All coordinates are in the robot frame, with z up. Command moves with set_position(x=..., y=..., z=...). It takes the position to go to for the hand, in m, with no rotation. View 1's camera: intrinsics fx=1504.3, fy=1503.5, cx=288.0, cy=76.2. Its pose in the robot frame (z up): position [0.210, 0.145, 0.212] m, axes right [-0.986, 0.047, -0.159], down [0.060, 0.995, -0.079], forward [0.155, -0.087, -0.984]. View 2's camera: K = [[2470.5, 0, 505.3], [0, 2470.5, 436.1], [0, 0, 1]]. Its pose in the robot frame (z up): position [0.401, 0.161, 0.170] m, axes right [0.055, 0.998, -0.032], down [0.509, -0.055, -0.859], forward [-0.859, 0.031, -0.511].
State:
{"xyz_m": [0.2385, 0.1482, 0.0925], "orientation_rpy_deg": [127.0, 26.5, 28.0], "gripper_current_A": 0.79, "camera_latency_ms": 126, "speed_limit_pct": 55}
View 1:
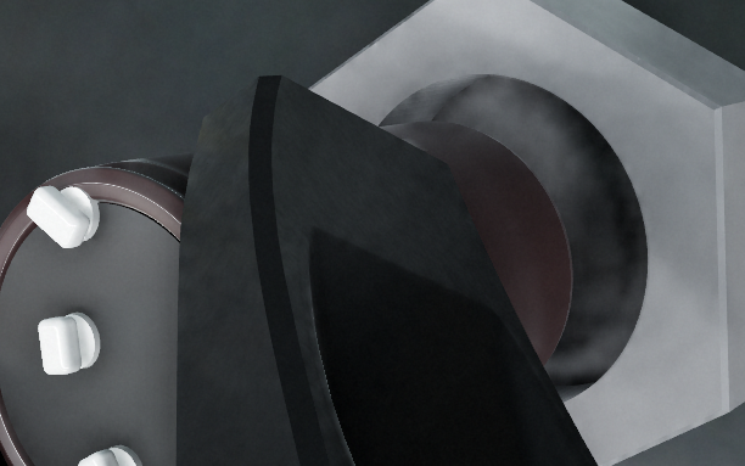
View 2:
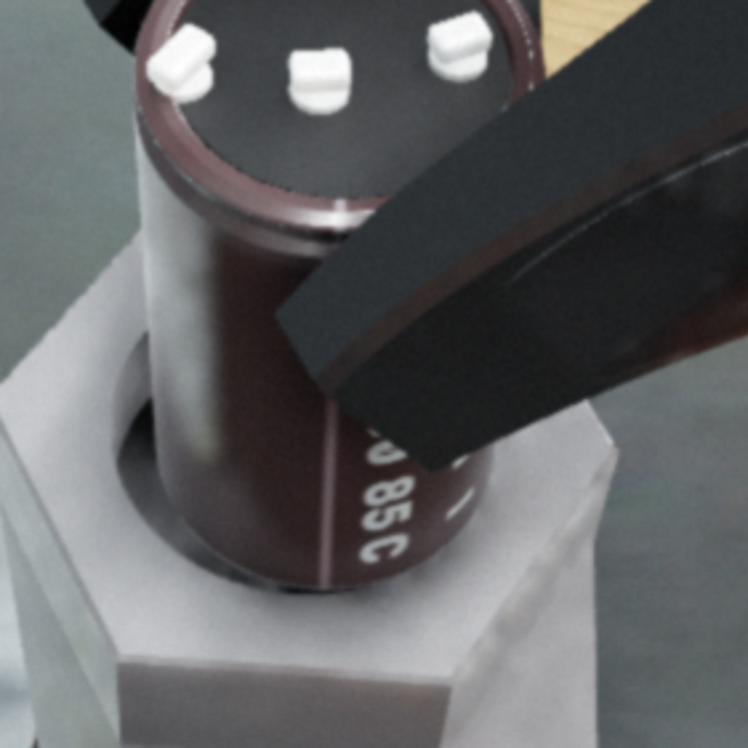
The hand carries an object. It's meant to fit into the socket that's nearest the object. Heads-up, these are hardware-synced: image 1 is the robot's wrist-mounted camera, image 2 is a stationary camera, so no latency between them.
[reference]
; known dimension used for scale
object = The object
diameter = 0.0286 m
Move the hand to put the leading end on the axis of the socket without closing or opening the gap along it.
set_position(x=0.2351, y=0.1466, z=0.0945)
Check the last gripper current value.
0.79 A
